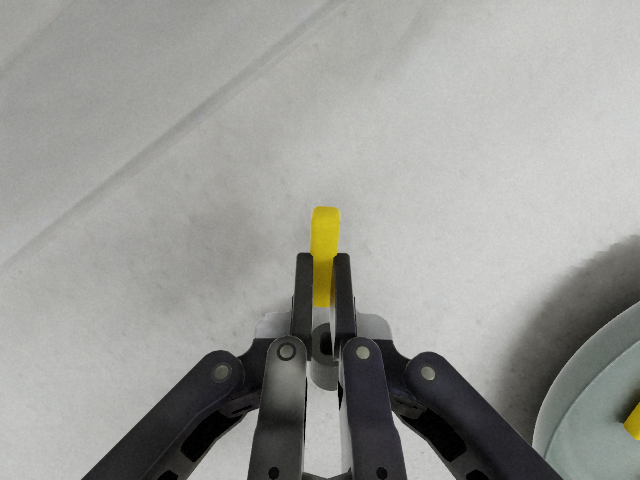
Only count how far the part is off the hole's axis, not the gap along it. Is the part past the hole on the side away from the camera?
Yes

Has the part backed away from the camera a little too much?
Yes

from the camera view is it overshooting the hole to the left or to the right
to the left
